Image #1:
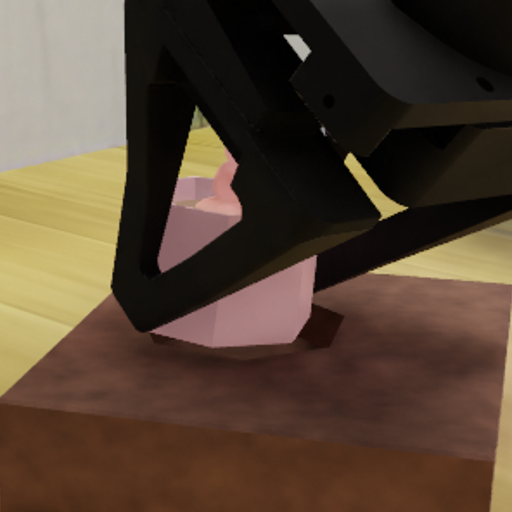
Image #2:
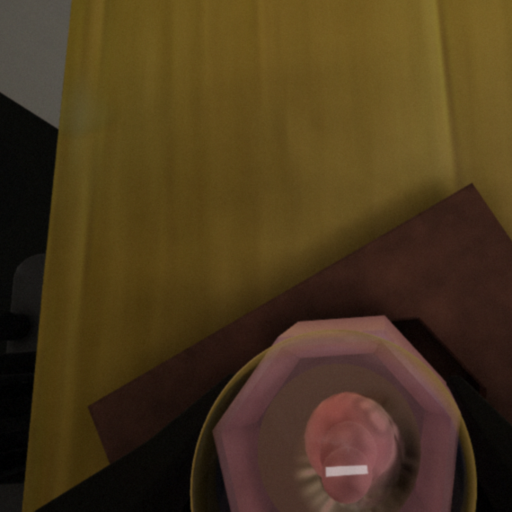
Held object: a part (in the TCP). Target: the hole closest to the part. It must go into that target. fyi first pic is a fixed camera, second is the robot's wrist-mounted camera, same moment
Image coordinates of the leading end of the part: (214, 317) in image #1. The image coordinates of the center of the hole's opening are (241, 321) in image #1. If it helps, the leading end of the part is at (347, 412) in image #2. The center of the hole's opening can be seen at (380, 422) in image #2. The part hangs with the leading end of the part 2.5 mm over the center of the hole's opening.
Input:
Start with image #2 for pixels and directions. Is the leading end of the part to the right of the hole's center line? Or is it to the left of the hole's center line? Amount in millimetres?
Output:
7.7 mm left
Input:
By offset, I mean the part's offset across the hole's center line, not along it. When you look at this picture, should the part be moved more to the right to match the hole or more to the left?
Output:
right
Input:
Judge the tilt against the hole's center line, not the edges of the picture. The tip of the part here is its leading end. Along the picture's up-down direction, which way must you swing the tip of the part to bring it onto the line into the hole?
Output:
Downward
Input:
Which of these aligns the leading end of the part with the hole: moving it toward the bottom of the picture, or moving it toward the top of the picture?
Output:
Down
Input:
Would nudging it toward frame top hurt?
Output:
Yes
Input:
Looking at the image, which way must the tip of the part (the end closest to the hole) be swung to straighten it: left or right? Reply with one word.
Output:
right
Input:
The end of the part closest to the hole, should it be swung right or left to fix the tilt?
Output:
It should be swung right.
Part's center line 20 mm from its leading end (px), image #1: (221, 239)
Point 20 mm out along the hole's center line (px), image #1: (243, 245)
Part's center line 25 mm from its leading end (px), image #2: (344, 433)
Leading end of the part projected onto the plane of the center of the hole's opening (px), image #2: (348, 411)
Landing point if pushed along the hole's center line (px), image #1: (214, 326)
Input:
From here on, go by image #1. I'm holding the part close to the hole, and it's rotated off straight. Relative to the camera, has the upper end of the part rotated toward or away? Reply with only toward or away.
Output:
away
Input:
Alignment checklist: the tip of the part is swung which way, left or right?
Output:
left
